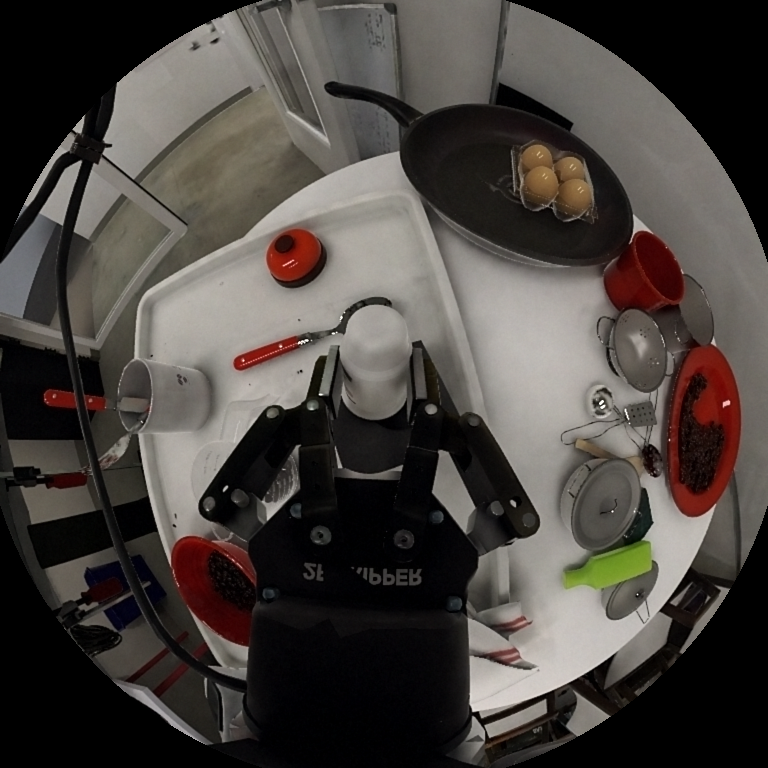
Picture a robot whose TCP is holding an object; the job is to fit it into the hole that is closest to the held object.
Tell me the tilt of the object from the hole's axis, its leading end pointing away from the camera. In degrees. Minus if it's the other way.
-1
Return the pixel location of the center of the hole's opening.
[397, 397]
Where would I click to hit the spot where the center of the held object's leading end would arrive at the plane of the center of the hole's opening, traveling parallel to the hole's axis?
[374, 389]
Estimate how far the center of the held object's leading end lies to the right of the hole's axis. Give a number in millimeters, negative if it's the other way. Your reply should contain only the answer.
-16.5
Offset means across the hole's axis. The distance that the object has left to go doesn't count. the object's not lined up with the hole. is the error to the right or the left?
to the left
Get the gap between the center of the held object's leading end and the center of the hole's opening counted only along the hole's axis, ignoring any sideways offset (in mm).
2.5 mm
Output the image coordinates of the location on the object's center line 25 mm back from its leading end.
[375, 370]
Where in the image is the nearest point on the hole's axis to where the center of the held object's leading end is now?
[397, 396]
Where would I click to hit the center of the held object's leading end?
[374, 388]
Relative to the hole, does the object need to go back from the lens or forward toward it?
Forward toward the lens, 4.1 mm.
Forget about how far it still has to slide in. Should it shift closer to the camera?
Yes
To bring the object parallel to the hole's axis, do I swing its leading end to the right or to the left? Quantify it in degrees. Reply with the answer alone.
0°
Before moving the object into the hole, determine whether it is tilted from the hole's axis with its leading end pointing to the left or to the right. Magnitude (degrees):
0°
